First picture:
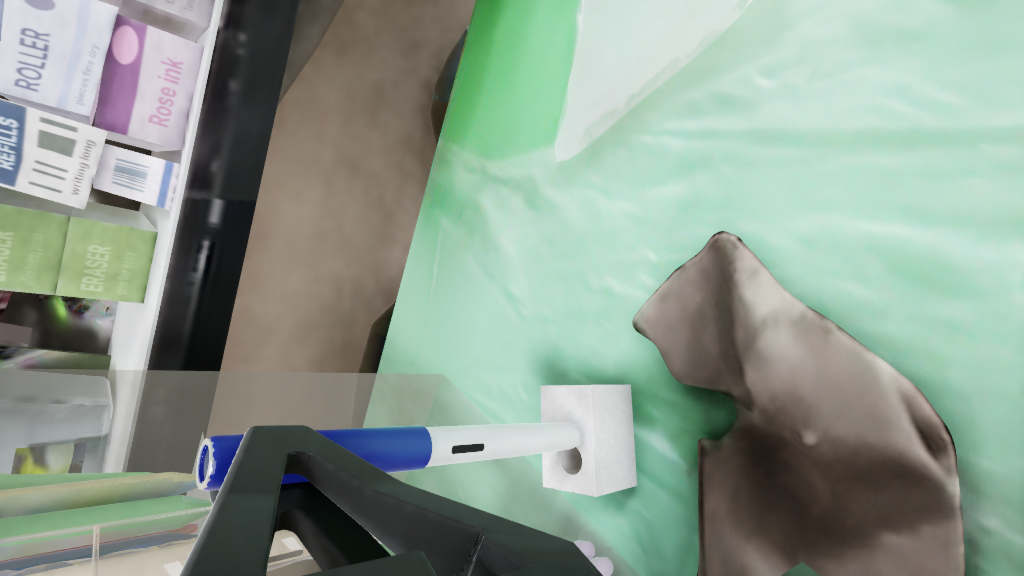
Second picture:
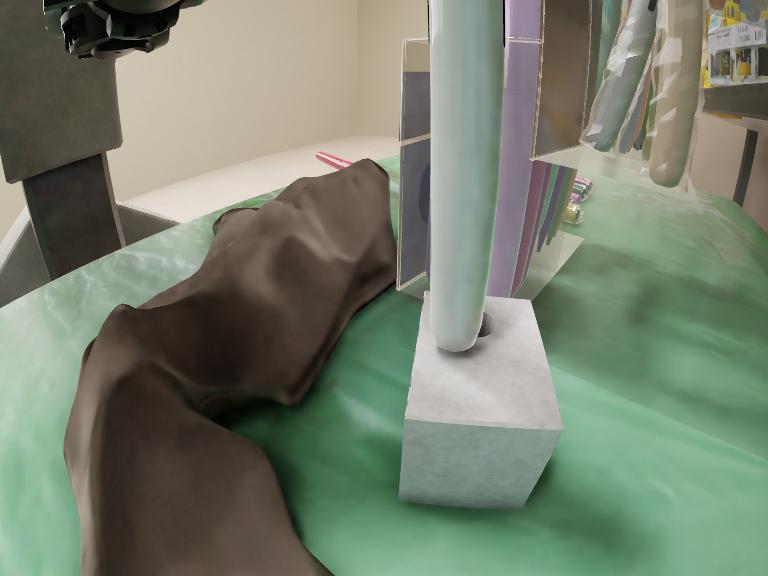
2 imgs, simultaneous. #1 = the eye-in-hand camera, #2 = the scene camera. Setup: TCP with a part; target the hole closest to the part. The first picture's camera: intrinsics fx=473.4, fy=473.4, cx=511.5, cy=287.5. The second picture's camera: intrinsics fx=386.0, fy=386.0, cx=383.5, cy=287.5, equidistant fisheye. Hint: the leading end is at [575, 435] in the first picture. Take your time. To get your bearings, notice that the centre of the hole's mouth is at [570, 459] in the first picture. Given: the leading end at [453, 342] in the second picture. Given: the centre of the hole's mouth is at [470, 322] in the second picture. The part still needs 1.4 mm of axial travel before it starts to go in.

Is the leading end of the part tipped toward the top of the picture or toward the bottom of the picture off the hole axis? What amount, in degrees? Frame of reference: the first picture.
Down, 1.4°

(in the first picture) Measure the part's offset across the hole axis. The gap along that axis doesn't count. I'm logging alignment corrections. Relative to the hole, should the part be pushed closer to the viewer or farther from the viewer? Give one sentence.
It should be pushed farther from the viewer.

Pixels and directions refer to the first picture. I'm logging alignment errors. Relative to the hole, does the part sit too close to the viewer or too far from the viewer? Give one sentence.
It sits too close to the viewer.

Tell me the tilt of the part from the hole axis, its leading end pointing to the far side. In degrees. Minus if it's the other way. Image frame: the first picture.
2.4

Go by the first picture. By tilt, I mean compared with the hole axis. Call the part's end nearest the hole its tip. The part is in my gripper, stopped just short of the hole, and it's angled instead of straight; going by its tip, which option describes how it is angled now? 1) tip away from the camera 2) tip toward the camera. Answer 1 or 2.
1
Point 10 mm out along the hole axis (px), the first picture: [555, 462]
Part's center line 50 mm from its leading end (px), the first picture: [490, 441]
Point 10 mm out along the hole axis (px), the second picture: [476, 285]
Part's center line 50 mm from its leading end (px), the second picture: [467, 94]
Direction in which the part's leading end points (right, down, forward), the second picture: [0.03, 0.85, 0.52]
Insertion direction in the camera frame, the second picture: [-0.01, 0.87, 0.50]
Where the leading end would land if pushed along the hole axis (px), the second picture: [452, 347]
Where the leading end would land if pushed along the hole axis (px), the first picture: [577, 435]

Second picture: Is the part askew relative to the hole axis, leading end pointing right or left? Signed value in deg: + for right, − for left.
1.9

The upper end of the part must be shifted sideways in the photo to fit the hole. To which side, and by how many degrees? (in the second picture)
Right, 1.9°
